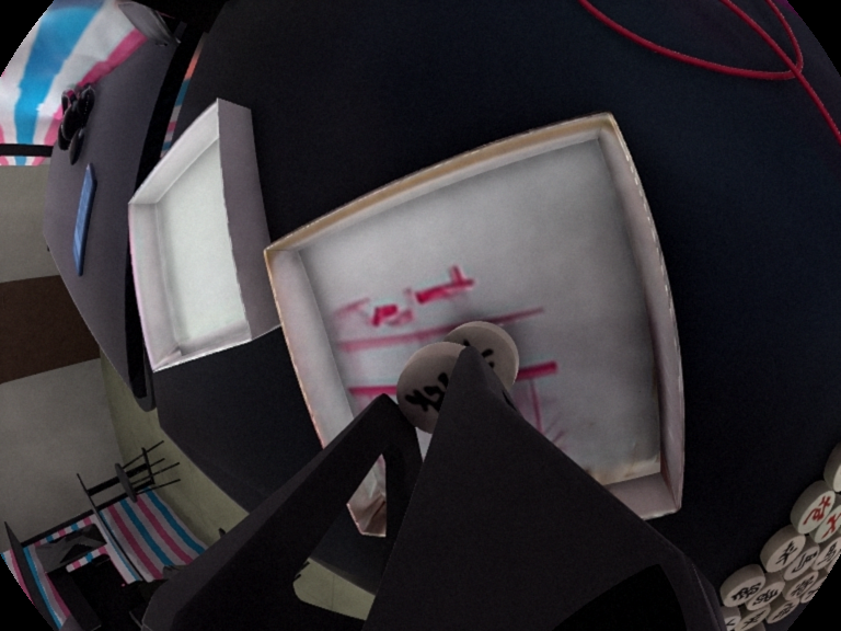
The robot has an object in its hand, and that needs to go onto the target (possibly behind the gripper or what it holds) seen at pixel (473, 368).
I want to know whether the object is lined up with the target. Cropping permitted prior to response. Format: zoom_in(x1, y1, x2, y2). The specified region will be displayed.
zoom_in(360, 260, 600, 500)
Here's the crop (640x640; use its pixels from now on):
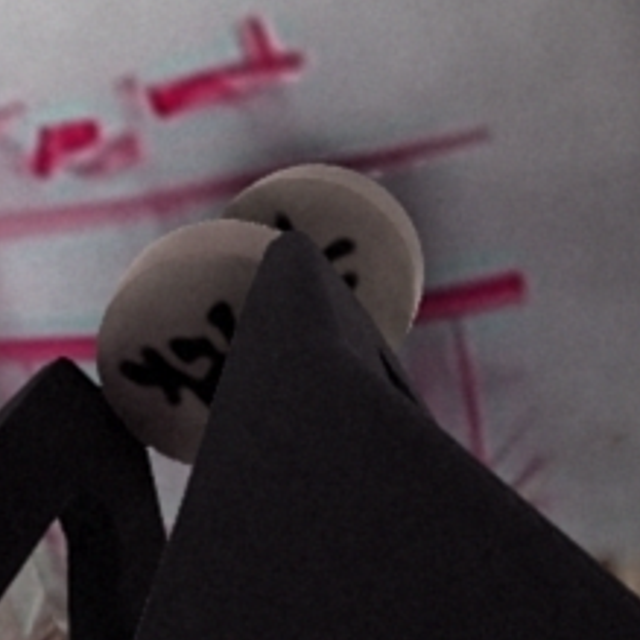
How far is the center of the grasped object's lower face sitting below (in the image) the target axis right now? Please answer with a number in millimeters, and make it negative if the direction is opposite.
3.4
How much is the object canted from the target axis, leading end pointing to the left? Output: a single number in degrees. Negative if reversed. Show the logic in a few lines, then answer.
Leading end at [229, 326]
10 mm back along its center line: [218, 369]
If it were straight, that would be at [200, 357]
The difference has a component of 17.7 px to the right
At about 9.31 px/mm, that's 17.7 / 9.31 = 1.9 mm
Its back end leans asin(1.9 / 10) = 11° that way, so its leading end points to the left
Final answer: 11
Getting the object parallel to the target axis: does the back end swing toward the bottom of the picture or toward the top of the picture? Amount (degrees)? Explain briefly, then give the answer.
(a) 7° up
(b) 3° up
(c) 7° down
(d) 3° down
Leading end at [229, 326]
10 mm back along its center line: [218, 369]
If it were straight, that would be at [200, 357]
The difference has a component of 11.2 px toward the bottom of the picture
At about 8.89 px/mm, that's 11.2 / 8.89 = 1.3 mm
Its back end leans asin(1.3 / 10) = 7° that way, so its leading end points toward the top of the picture
Final answer: a
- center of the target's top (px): [302, 289]
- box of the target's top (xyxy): [196, 177, 415, 394]
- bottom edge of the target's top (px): [297, 393]
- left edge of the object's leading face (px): [115, 321]
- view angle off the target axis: 21°
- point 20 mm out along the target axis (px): [257, 350]
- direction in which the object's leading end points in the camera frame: [0.18, -0.27, 0.95]
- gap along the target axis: 5.6 mm
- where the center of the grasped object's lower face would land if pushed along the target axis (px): [242, 310]
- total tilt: 13°
